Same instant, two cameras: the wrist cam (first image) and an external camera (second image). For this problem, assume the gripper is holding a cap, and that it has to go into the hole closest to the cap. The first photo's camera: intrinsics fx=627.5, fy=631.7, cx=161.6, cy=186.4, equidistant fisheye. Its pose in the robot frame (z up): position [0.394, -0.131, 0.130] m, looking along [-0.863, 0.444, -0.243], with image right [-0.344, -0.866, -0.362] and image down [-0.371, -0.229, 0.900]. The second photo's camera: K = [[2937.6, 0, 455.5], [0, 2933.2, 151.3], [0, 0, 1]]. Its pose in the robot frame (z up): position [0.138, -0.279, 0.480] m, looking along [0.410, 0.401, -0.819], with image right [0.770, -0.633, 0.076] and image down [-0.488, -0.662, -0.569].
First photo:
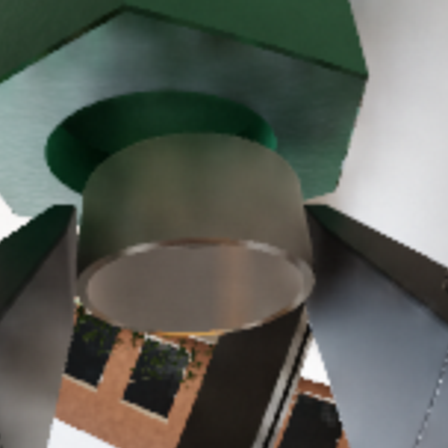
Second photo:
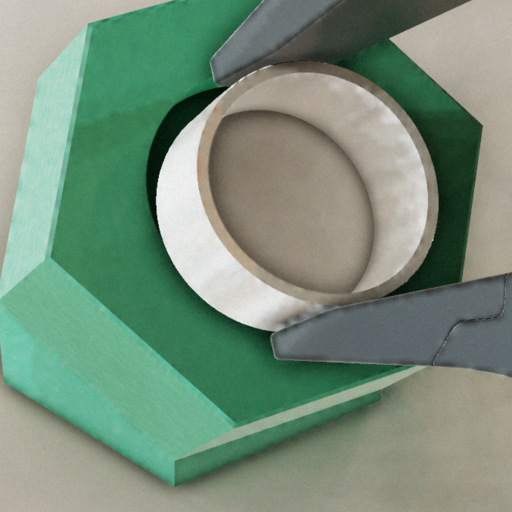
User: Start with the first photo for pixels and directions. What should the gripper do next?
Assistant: Swing the cap's tail end 6.3° farther from the camera, pivoting on its leading end. Shift the cap 0.5 cm left and 0.4 cm closer to the camera. Then push it straight in.
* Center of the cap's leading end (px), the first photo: (192, 193)
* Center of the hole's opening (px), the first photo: (161, 159)
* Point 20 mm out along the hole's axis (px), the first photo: (165, 269)
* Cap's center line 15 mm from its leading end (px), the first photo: (194, 271)
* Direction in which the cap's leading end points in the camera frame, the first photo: [0.00, -0.84, 0.54]
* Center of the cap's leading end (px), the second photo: (267, 218)
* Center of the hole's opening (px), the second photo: (273, 189)
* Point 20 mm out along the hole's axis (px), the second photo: (315, 157)
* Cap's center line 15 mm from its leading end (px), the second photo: (308, 191)
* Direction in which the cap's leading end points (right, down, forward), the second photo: [-0.46, 0.29, 0.84]
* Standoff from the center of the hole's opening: 0.5 cm
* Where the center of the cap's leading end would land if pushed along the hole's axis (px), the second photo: (258, 225)
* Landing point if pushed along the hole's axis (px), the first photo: (190, 168)
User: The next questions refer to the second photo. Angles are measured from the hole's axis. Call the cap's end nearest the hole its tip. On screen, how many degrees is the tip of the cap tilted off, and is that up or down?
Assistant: 3.2°, down
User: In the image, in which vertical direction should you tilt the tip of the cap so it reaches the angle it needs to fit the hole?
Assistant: Up
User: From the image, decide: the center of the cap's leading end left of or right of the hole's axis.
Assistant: Left
